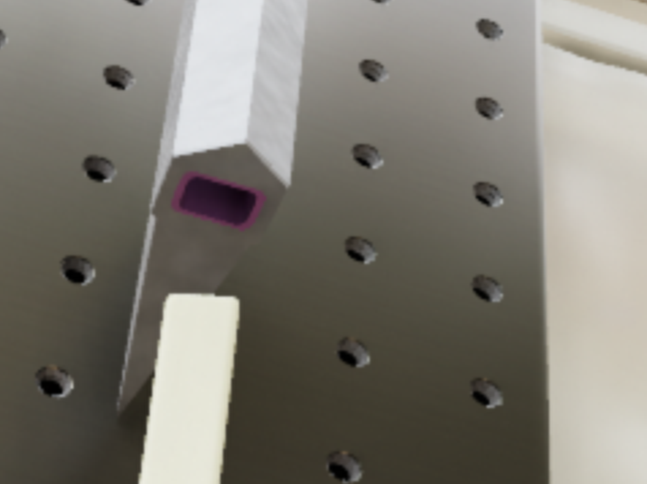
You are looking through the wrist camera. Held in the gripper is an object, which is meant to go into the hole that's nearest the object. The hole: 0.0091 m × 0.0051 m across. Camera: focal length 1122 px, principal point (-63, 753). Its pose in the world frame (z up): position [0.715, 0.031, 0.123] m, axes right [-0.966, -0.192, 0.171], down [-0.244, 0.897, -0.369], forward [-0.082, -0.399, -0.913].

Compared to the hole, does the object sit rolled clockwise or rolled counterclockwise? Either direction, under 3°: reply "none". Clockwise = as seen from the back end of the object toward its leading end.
Counterclockwise

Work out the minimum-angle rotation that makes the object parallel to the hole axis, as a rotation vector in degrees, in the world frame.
[3, 0, -1]

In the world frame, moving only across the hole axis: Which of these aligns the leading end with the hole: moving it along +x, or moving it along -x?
-x

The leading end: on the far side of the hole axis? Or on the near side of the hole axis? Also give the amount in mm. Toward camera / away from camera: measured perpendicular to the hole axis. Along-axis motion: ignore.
Near side, 8.6 mm

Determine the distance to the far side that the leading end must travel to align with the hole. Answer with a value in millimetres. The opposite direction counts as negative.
8.6

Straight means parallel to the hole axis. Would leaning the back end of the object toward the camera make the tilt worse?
No

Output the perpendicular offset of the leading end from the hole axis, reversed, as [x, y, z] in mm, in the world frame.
[-2.6, 0.0, -8.1]
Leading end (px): (202, 304)
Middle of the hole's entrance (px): (217, 201)
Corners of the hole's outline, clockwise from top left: (190, 174), (259, 194), (243, 226), (176, 207)
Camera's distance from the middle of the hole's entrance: 16.4 cm
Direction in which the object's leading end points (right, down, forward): [0.18, -0.92, 0.36]
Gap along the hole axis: 27.0 mm
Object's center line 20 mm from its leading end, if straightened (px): (183, 446)
